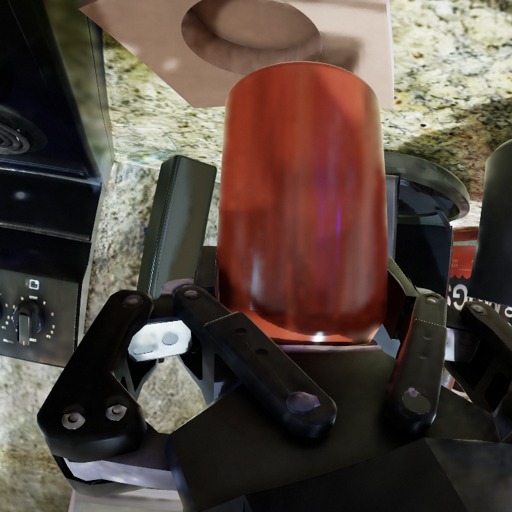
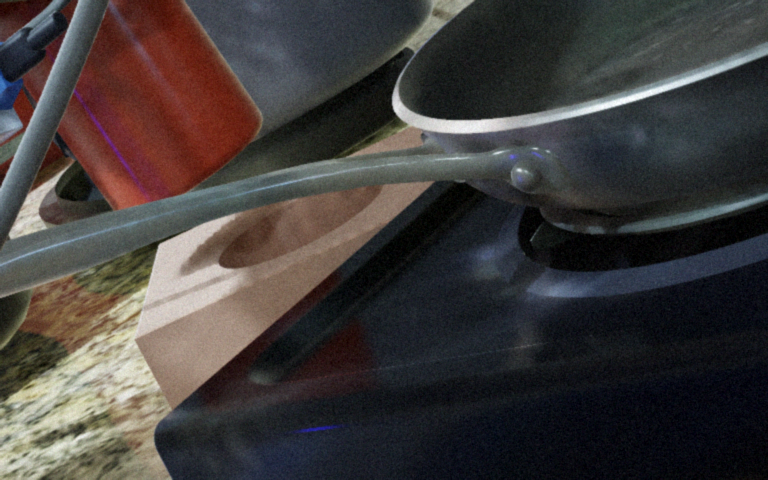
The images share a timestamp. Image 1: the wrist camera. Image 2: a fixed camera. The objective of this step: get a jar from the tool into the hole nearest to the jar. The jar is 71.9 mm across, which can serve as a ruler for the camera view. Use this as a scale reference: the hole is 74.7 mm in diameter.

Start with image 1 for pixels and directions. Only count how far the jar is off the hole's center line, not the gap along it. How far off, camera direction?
6 mm too close to the camera.
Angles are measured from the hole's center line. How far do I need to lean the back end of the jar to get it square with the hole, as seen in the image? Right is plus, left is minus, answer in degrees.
-7.2°
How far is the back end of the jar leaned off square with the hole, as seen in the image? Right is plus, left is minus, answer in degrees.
7.2°
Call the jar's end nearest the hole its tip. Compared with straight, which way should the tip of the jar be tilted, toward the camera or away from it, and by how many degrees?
Toward the camera, 2.6°
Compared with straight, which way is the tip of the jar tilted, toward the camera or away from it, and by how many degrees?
Away from the camera, 2.6°
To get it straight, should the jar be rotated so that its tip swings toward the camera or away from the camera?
Toward the camera
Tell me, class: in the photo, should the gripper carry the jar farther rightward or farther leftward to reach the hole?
It should carry it farther leftward.
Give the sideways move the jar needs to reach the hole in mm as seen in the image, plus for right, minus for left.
-30 mm
